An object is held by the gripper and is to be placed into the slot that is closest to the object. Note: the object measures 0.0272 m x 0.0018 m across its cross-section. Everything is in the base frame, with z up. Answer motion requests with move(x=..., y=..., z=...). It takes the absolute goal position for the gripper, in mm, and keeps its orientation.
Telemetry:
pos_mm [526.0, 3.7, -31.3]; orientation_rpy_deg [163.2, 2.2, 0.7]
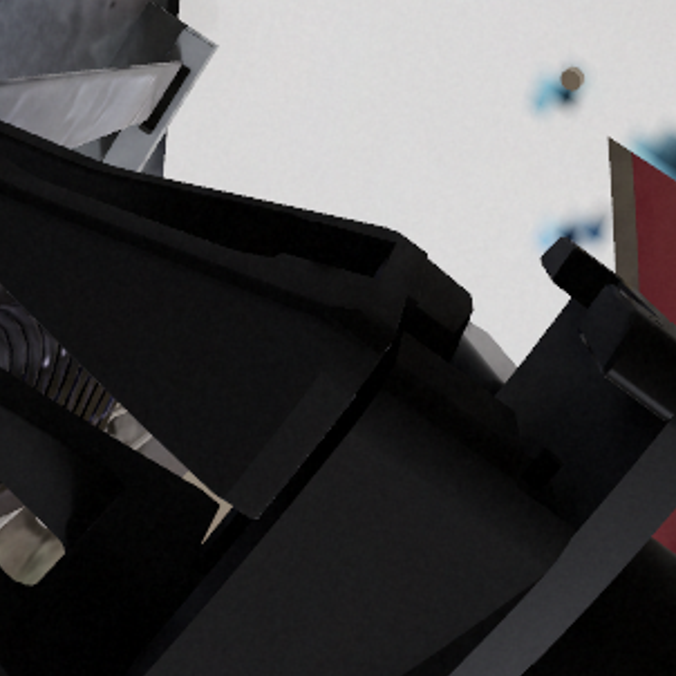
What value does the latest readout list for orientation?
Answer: [163.2, 2.2, 0.7]

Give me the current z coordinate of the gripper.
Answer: -31.3 mm
